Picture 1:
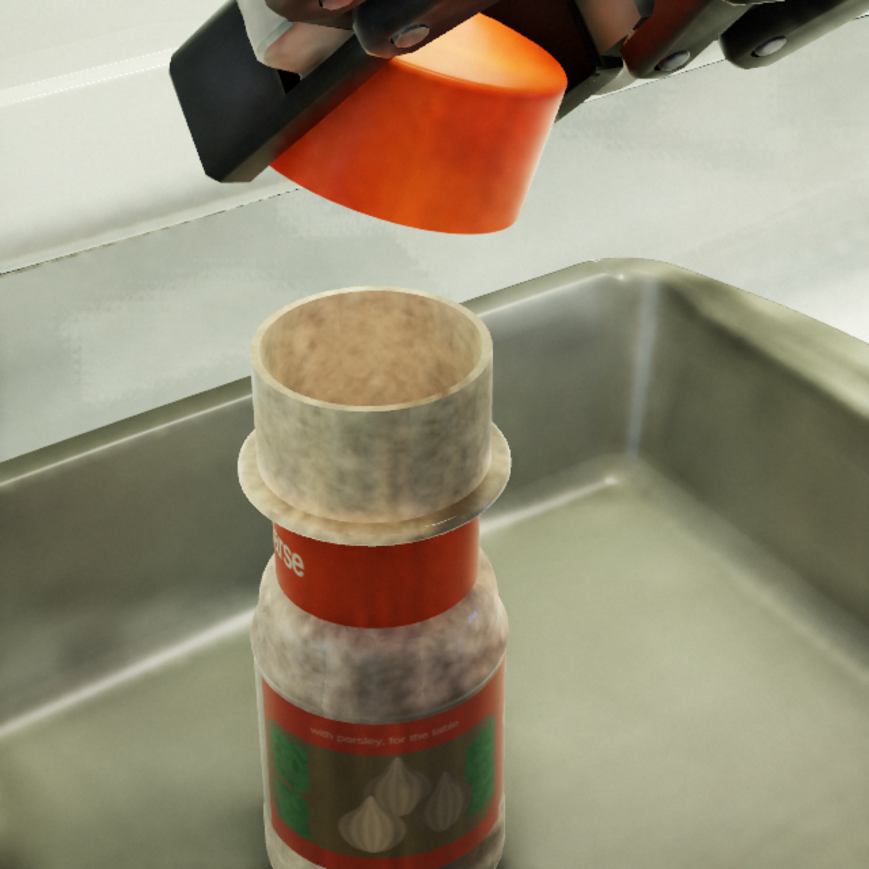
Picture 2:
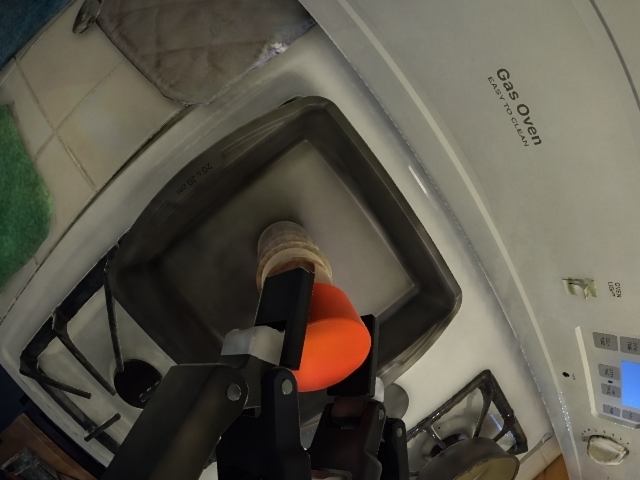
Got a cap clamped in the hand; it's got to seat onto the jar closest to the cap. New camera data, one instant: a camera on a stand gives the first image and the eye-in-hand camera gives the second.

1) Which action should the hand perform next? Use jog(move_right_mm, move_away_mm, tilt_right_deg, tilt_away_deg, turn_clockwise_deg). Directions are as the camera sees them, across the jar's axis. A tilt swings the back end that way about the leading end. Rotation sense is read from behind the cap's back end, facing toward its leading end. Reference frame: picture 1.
jog(-2.3, 0.5, -19, -7, 0)
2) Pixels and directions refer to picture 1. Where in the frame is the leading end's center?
[381, 169]
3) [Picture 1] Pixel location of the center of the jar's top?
[371, 344]
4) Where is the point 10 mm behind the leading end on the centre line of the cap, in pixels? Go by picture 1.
[402, 108]
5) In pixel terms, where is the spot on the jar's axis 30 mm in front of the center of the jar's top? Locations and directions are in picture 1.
[366, 174]
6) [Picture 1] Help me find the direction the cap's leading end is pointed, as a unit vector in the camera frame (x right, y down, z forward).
[-0.31, 0.85, 0.42]
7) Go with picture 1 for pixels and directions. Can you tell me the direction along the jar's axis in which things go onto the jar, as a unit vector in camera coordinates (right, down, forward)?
[0.01, 0.82, 0.57]
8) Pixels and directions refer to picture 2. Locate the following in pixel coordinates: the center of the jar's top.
[298, 292]
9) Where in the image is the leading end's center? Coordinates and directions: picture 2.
[305, 322]
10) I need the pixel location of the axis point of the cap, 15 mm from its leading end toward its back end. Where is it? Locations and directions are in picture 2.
[315, 346]
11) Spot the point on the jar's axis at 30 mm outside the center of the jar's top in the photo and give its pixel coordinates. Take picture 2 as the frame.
[305, 316]
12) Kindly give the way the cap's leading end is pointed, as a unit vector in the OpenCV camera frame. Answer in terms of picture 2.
[-0.31, -0.48, 0.82]
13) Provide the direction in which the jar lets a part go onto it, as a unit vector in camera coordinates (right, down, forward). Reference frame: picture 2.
[-0.16, -0.20, 0.97]
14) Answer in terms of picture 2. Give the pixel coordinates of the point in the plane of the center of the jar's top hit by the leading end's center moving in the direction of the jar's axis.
[298, 296]
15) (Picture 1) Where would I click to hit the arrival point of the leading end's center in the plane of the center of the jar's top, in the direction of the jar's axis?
[386, 345]
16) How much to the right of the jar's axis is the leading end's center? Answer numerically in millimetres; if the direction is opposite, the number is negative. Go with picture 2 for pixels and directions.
-0.8
